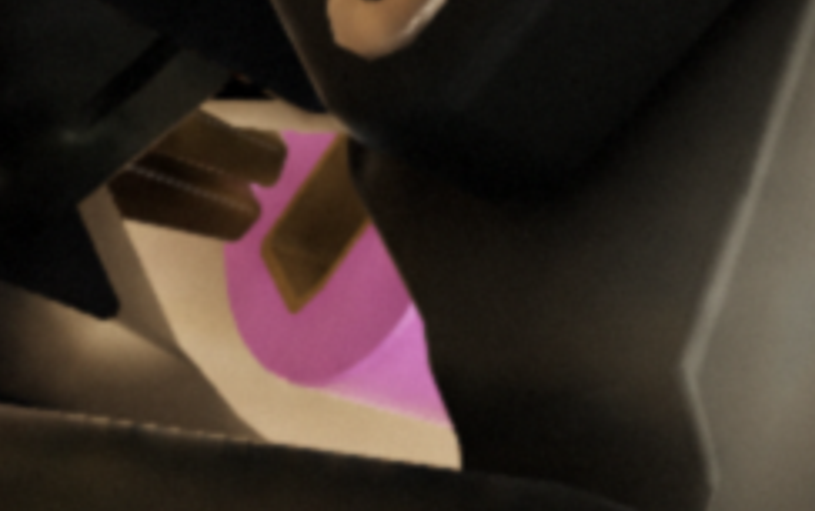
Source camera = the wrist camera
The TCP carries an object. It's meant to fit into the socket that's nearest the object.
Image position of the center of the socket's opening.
[332, 206]
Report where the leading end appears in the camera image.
[261, 181]
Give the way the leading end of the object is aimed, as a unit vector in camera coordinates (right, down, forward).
[0.83, 0.31, 0.46]
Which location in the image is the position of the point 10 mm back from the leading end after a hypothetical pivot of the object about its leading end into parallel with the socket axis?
[155, 146]
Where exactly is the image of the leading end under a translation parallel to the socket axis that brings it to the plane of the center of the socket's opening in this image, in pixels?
[351, 210]
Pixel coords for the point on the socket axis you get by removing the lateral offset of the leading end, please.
[243, 177]
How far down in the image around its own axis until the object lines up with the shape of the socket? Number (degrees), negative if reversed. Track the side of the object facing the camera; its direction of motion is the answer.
-2.2
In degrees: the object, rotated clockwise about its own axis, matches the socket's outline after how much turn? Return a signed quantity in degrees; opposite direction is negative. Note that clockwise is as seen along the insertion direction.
-2.2
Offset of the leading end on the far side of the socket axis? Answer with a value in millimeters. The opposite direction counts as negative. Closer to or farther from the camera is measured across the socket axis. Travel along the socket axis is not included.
-2.5
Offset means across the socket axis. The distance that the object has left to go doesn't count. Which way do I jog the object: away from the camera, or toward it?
away
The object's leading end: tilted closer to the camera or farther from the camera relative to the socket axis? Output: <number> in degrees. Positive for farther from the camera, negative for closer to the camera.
-0.6
